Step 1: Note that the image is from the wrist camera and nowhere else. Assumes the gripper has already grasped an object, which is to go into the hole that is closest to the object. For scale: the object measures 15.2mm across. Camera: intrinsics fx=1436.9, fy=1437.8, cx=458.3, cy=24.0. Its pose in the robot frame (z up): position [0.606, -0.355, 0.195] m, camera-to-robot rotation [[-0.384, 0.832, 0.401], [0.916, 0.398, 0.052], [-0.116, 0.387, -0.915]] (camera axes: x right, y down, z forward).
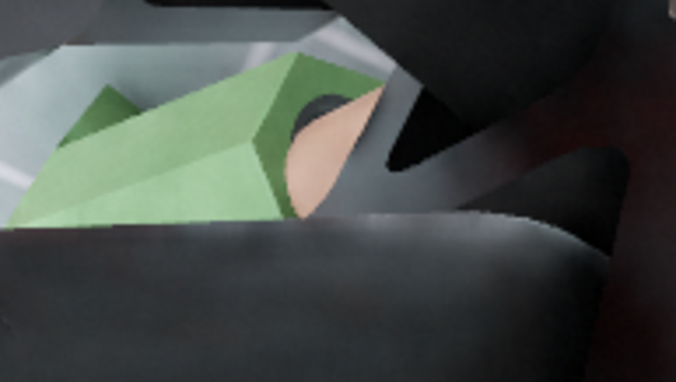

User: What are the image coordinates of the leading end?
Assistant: x=323, y=191

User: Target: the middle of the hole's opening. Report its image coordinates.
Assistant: x=345, y=167

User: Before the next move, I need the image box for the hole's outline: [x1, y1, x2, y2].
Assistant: [298, 104, 390, 232]

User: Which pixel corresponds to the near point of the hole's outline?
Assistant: x=302, y=181

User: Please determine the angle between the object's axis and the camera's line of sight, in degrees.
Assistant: 48°

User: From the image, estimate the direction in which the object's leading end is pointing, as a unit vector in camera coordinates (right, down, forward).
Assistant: [-0.73, 0.38, 0.56]

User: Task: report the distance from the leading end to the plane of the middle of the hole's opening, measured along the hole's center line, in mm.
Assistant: 4.6 mm

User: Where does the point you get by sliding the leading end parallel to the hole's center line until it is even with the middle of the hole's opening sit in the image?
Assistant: x=295, y=200

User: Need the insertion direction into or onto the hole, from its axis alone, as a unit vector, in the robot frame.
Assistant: [0.77, -0.55, -0.33]

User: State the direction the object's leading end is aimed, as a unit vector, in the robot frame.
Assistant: [0.83, -0.49, -0.28]

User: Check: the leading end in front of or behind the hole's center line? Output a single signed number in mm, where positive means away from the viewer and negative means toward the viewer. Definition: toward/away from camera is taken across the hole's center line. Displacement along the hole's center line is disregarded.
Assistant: -10.0

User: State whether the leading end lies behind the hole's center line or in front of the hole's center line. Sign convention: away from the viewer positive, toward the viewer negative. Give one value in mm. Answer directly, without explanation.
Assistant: -10.0

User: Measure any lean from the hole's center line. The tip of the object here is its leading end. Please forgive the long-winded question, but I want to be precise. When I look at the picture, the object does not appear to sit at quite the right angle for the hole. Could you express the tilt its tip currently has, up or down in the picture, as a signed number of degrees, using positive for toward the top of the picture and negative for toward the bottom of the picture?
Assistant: -5°

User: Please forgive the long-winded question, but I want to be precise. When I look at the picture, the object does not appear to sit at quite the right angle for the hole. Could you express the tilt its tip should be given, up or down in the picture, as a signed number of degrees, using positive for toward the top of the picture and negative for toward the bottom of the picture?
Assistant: +5°
